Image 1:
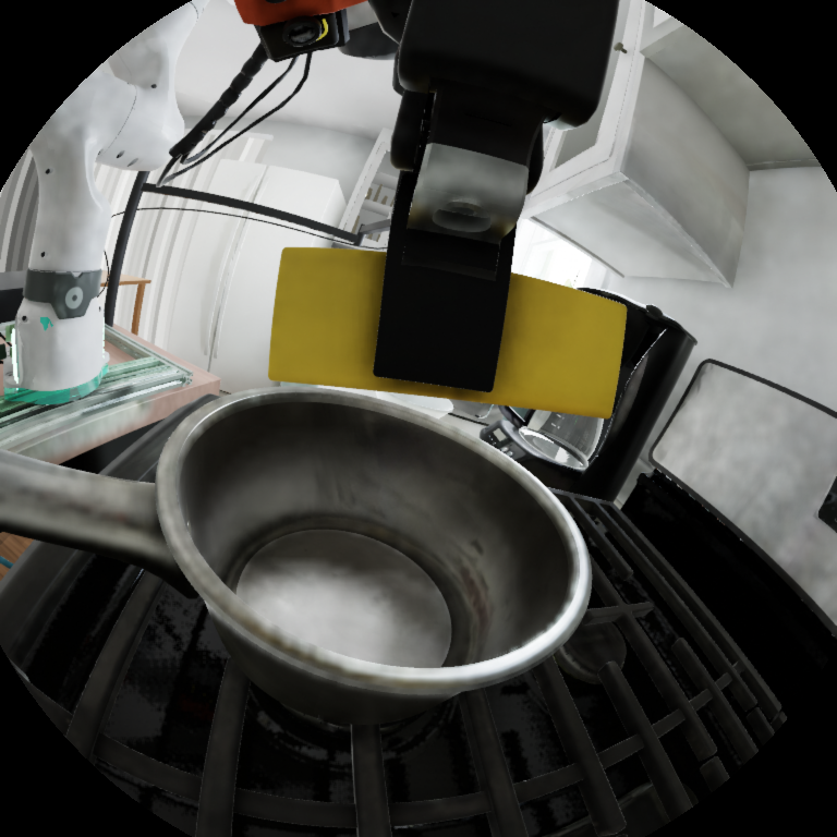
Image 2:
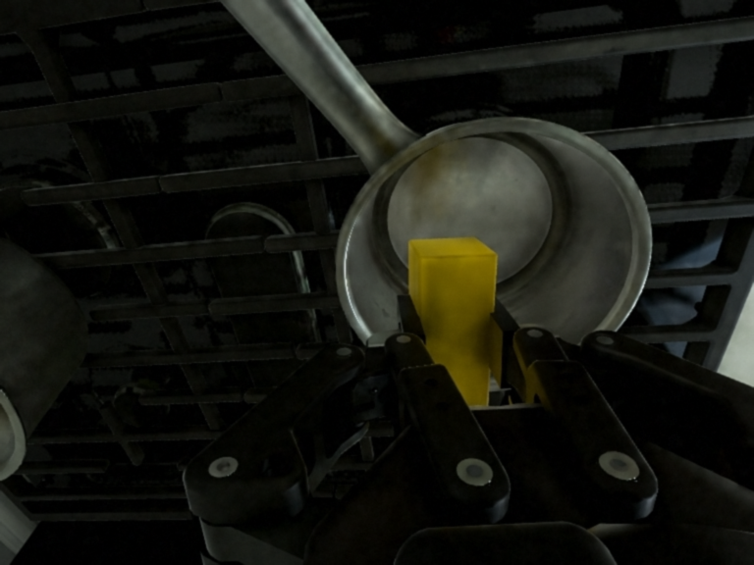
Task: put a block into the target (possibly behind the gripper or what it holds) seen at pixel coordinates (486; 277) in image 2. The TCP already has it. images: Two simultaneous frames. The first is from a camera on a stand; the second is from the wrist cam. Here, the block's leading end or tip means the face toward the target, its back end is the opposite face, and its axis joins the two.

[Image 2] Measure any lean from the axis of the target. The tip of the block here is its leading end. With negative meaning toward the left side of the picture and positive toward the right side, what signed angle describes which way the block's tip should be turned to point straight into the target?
+10°
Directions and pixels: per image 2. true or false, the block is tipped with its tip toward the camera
false
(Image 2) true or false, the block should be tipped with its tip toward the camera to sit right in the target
true
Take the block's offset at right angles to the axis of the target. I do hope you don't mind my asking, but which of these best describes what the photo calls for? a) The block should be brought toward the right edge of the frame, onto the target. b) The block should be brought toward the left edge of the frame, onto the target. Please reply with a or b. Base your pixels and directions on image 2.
a
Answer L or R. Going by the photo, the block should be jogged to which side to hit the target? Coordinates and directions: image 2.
R
